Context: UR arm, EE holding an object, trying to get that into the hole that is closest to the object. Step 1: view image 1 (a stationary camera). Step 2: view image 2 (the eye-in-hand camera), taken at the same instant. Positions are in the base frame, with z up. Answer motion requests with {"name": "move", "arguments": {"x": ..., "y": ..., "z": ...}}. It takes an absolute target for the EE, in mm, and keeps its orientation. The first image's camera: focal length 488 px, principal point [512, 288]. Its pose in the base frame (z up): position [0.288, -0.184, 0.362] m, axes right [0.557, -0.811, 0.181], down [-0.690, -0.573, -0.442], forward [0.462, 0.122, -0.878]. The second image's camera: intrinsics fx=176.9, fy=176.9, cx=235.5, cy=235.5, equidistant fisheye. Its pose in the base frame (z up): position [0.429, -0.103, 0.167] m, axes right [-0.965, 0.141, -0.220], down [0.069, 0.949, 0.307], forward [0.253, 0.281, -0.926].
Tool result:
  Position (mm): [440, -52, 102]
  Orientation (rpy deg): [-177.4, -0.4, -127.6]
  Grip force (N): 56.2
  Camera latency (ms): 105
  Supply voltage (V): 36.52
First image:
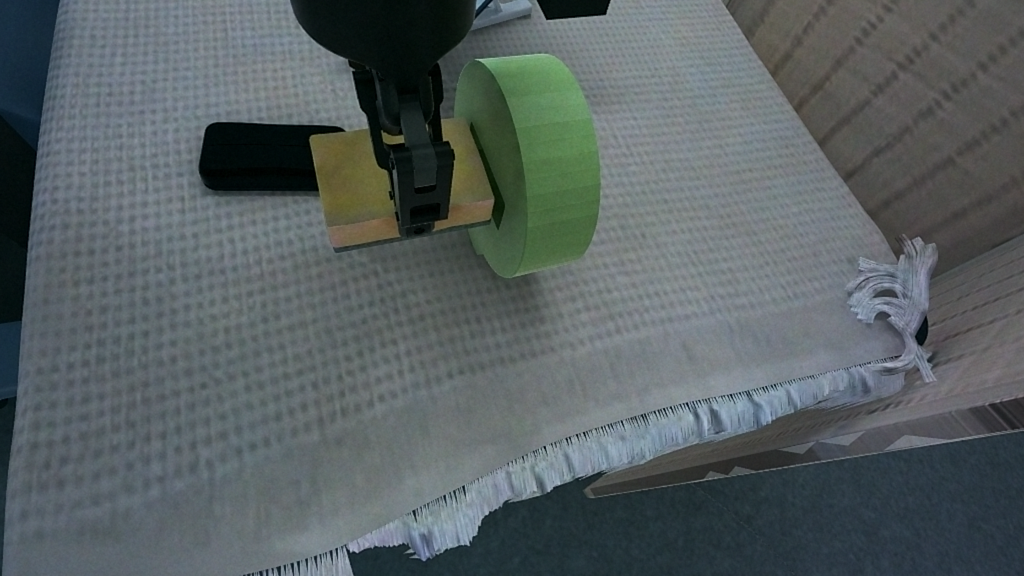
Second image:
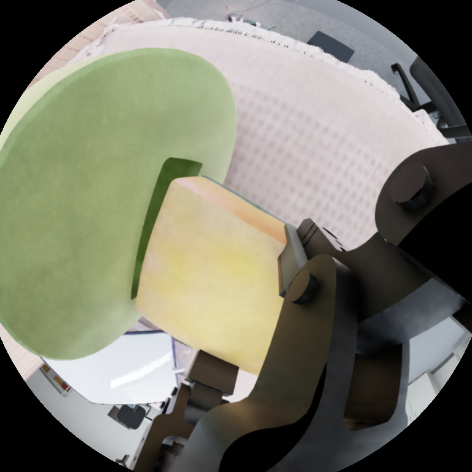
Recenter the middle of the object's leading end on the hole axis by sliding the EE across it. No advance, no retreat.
{"name": "move", "arguments": {"x": 438, "y": -55, "z": 100}}
